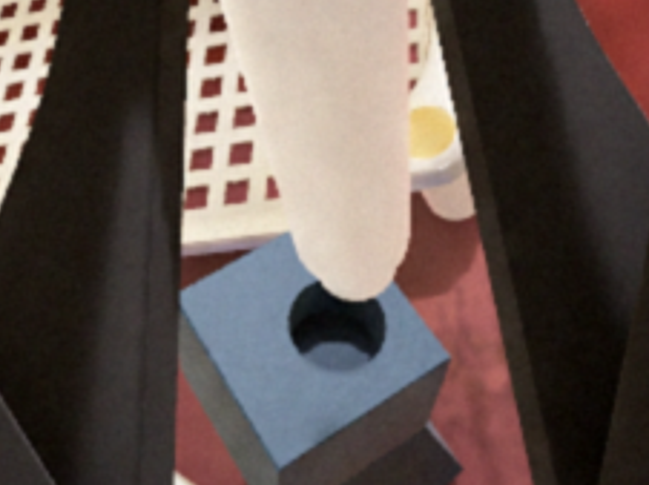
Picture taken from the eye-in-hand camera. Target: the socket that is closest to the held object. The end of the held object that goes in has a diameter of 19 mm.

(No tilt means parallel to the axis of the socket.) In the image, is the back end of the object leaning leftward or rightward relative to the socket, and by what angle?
Leftward, 6°

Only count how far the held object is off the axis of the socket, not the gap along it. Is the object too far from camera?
No

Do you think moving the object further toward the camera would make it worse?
Yes

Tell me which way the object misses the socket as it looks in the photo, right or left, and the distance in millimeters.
Right, 1 millimeter

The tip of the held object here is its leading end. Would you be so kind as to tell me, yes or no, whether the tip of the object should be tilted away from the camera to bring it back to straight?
No

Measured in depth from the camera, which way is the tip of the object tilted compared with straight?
Away from the camera
